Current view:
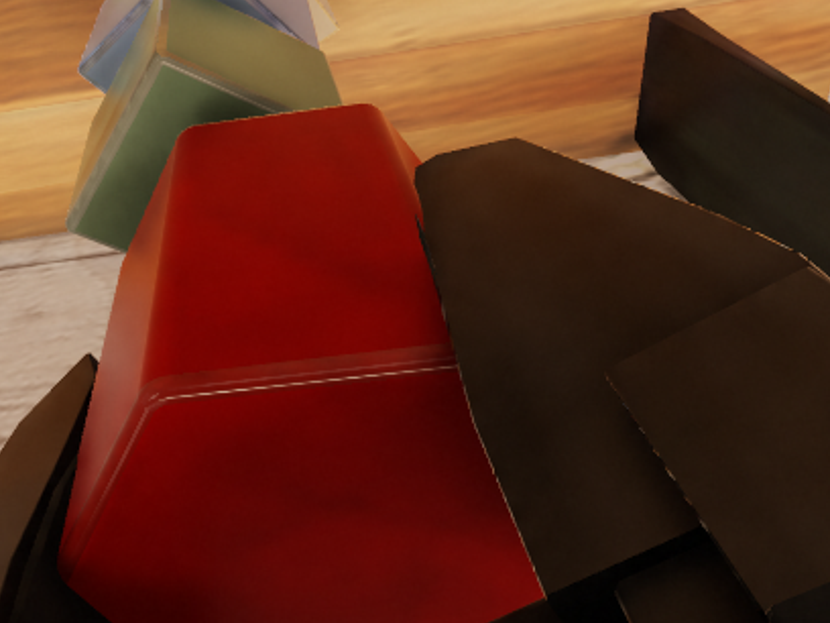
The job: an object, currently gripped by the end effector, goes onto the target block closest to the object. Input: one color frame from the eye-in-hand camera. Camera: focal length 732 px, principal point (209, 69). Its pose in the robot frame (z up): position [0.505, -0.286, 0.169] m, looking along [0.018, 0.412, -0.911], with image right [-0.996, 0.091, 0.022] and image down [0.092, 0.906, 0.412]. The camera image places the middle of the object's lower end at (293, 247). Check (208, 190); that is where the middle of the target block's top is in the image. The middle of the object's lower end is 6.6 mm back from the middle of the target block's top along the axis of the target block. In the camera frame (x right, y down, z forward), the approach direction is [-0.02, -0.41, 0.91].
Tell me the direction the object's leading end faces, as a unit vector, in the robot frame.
[-0.02, 0.06, -1.00]

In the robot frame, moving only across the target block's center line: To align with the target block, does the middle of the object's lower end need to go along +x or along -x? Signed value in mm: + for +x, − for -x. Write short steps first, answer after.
Move right ≈ -9.8 mm, along [-1.00, -0.03, 0.00]
Move to the far side ≈ -5.3 mm, along [-0.03, 1.00, 0.00]
x: -9.8 × -1.0 + -5.3 × -0.03 = 10.0 mm
Answer: 10.0

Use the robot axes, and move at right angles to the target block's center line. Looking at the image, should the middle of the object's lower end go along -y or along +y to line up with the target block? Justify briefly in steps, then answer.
Move right ≈ -9.8 mm, along [-1.00, -0.03, 0.00]
Move to the far side ≈ -5.3 mm, along [-0.03, 1.00, 0.00]
y: -9.8 × -0.03 + -5.3 × 1.0 = -5.0 mm
Answer: -y

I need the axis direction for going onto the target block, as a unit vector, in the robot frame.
[0.00, 0.00, -1.00]

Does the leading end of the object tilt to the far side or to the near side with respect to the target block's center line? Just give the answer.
Far side

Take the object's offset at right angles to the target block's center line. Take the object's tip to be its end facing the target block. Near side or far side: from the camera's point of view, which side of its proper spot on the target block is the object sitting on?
Far side

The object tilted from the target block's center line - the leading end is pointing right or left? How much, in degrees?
Right, 1°

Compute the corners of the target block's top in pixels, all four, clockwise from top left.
(156, 49), (364, 144), (252, 309), (59, 234)

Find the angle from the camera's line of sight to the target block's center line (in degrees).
34°

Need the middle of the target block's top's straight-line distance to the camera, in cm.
9.6 cm

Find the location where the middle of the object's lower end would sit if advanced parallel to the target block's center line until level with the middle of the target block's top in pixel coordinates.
(287, 215)

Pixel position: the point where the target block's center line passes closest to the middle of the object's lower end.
(209, 221)

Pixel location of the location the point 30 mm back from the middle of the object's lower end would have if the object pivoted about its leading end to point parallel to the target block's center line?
(337, 467)
